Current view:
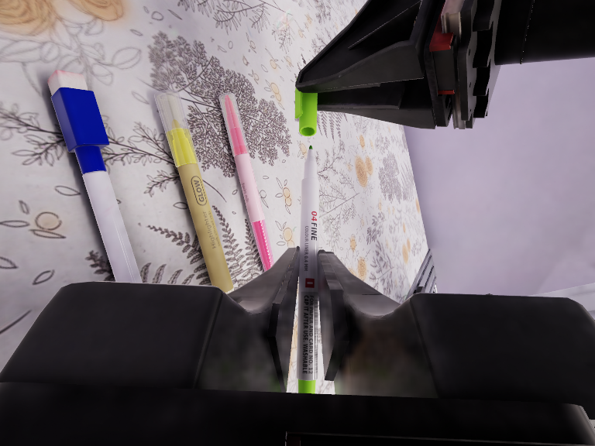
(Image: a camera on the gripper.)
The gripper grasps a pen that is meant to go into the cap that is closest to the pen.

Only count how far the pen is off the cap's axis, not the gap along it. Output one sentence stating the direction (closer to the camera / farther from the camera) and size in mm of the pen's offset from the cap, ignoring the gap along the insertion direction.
The pen is 3.7 mm closer to the camera.

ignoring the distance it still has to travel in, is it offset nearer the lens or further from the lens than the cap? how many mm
nearer the lens, 3.7 mm

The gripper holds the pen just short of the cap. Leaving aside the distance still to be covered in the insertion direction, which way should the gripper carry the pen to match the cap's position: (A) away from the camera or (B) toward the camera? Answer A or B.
A

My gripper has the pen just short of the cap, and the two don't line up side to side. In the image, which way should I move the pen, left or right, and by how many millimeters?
Left, 2.1 mm
